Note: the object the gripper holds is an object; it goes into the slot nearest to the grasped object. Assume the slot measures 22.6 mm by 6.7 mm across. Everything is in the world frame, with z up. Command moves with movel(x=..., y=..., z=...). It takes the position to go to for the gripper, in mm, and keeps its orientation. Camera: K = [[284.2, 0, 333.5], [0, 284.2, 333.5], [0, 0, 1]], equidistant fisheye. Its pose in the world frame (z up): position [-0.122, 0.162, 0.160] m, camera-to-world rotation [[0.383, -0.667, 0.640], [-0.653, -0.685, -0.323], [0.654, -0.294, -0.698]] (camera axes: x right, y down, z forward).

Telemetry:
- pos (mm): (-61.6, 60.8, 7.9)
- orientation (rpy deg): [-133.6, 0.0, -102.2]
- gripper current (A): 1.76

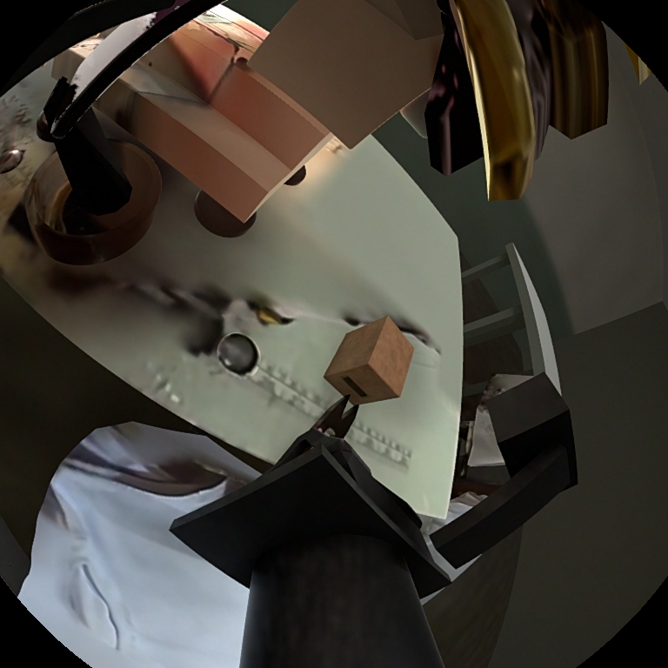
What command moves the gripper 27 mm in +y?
movel(x=-61.6, y=87.8, z=7.9)
